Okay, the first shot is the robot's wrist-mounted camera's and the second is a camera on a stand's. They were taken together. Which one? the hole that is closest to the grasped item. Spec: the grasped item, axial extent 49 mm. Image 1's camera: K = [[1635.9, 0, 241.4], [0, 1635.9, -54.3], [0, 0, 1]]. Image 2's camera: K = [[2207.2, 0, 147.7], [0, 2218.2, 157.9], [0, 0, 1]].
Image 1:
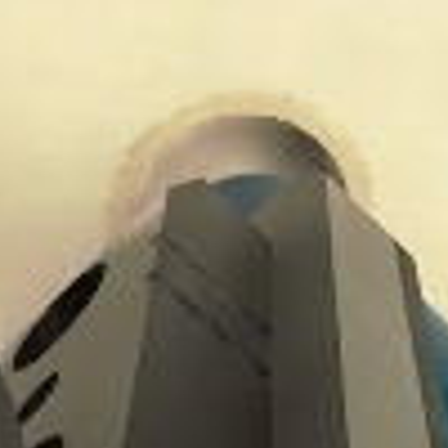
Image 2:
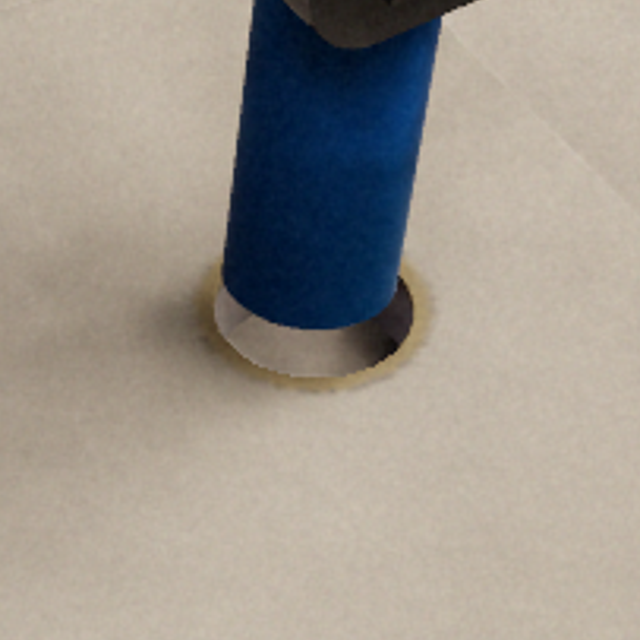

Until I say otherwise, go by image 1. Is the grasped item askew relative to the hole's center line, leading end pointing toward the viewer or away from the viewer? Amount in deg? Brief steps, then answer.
If it were straight, the grasped item would be seen about 26° from end-on
It's seen about 19° from end-on
Its rear end leans 26 - 19 = 7° toward the viewer, so its leading end points away from the viewer
Final answer: 7 degrees away
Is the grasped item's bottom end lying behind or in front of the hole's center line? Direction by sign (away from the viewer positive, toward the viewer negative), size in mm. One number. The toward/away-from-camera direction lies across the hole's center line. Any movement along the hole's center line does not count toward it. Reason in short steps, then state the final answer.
Image 1: leading end at [251, 273], hole at [240, 221]
Image 2: leading end at [308, 282], hole at [313, 305]
Let g be the gap along the axis, d the offset away from image 1's camera, and s the offset to the right in image 1
s ≈ -0.6 mm
In image 1 it looks 4.1 mm out along the axis: 0.41 g + 0.91 d + 0.01 s = 4.1
In image 2 it looks 2.0 mm out along the axis: 0.73 g - 0.69 d + 0.03 s = 2.0
Solving: g = 4.9 mm, d = 2.3 mm
Final answer: 2.3
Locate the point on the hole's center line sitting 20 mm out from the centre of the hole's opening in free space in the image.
[281, 334]
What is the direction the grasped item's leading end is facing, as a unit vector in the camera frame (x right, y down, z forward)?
[-0.19, -0.07, 0.98]
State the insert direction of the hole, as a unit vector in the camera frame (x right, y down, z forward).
[-0.14, -0.23, 0.96]
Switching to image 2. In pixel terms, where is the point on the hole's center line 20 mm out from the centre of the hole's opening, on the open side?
[319, 132]
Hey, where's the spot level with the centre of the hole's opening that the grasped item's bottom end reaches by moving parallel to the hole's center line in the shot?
[307, 322]
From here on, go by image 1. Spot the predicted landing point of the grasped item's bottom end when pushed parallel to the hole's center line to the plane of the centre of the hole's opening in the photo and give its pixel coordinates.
[242, 248]
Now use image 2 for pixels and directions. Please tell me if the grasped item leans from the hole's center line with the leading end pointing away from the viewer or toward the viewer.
toward
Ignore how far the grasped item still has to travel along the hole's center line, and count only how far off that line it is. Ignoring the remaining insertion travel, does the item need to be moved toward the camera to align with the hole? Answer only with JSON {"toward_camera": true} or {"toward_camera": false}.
{"toward_camera": false}
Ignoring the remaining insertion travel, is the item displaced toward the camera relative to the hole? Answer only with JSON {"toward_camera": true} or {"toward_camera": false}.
{"toward_camera": true}
